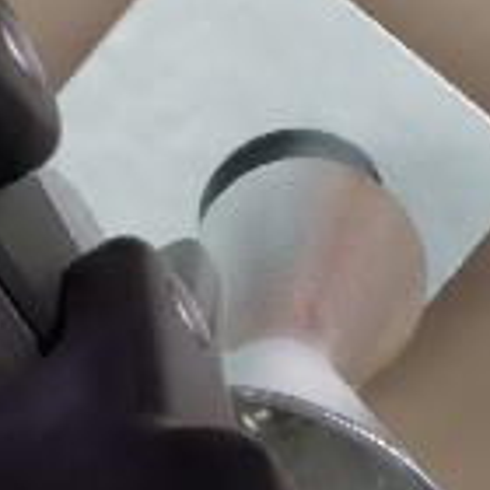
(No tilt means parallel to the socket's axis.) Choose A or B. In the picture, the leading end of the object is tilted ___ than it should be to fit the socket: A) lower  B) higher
B

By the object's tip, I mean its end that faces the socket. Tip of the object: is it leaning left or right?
Right.

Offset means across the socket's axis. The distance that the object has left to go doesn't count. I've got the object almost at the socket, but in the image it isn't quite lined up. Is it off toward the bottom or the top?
bottom

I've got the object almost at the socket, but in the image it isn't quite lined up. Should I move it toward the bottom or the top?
top

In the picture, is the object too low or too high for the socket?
It's too low in the picture.
